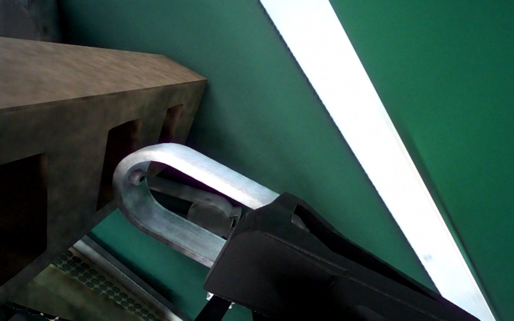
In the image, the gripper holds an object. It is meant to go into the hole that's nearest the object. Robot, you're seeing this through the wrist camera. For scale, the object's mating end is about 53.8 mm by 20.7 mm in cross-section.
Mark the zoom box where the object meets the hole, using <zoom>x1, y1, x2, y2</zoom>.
<zoom>40, 40, 290, 290</zoom>
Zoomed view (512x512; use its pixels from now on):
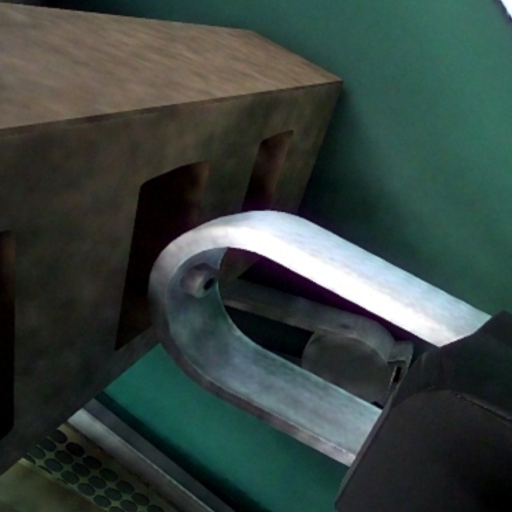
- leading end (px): (174, 261)
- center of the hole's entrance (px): (162, 256)
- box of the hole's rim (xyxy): [113, 155, 212, 355]
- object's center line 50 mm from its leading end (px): (333, 344)
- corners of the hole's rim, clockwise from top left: (141, 179), (212, 155), (176, 306), (113, 355)
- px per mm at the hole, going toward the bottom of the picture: 3.8
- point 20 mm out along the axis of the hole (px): (228, 287)
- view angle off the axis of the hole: 65 degrees
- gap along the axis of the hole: 4.4 mm
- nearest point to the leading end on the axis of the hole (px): (177, 263)
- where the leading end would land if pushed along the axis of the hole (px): (159, 254)

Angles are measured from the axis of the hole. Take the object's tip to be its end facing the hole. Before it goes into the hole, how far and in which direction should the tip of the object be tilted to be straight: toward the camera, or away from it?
4° toward the camera

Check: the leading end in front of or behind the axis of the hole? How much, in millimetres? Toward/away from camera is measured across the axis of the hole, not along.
in front, 1.9 mm

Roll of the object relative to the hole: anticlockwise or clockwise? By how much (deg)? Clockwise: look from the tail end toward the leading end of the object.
clockwise, 6 degrees
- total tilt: 5 degrees
